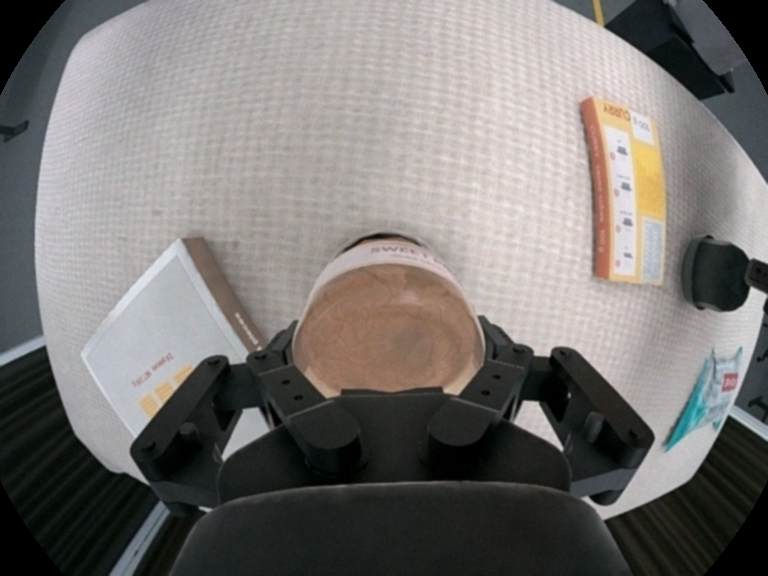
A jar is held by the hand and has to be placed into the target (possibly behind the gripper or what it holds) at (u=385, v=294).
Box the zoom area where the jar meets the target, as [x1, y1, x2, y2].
[300, 190, 510, 400]
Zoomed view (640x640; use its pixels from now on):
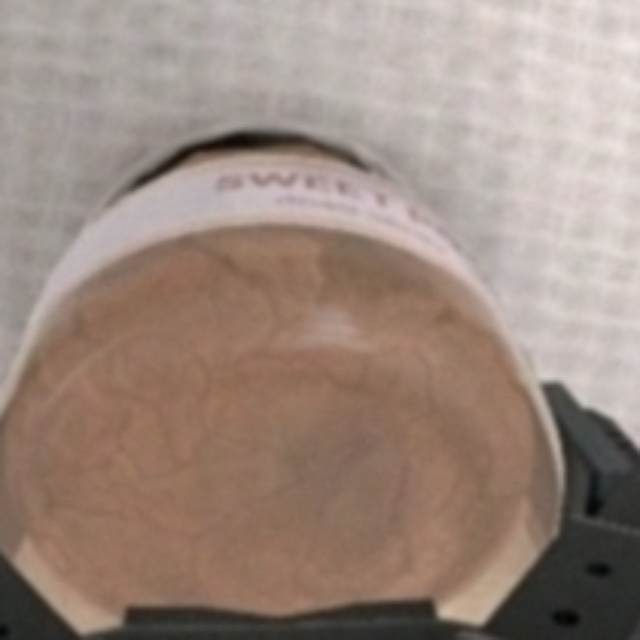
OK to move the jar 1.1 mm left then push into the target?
No. Swing the jar's rear end 16° up in the image, pivoting on its leading end. Then make that move, and slide it straight in.
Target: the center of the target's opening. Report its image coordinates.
(261, 319)
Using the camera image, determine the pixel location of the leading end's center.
(267, 332)
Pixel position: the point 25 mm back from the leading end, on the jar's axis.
(268, 406)
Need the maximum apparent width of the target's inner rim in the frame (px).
369
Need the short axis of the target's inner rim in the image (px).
357
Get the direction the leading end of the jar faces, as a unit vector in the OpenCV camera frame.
[0.00, -0.46, 0.89]
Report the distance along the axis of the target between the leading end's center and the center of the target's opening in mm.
Can't tell exactly when looking along the axis: roughly 6 to 25 mm. A side view would settle it.
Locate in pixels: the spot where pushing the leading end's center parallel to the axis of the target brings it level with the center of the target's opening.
(266, 317)
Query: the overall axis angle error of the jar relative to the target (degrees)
16
